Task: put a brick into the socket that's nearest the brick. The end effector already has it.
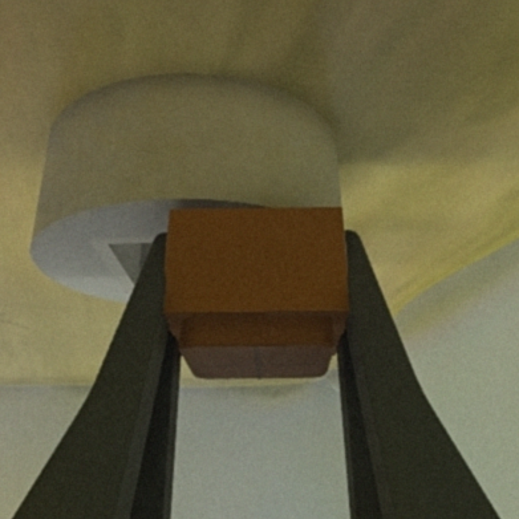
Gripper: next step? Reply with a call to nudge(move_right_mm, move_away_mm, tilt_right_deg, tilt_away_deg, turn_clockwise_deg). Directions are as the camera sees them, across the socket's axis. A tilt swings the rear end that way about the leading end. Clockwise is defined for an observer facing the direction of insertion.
nudge(-14.4, 22.7, 1, 2, 0)
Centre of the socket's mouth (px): (192, 266)
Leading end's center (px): (258, 242)
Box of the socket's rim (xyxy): [107, 239, 262, 289]
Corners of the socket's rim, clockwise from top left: (107, 244), (259, 239), (262, 285), (137, 289)
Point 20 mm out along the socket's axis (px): (189, 353)
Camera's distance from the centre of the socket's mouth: 14.8 cm
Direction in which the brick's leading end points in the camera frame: [-0.01, -0.86, 0.52]
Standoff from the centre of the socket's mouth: 2.7 mm
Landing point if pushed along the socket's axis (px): (257, 230)
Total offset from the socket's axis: 26.9 mm
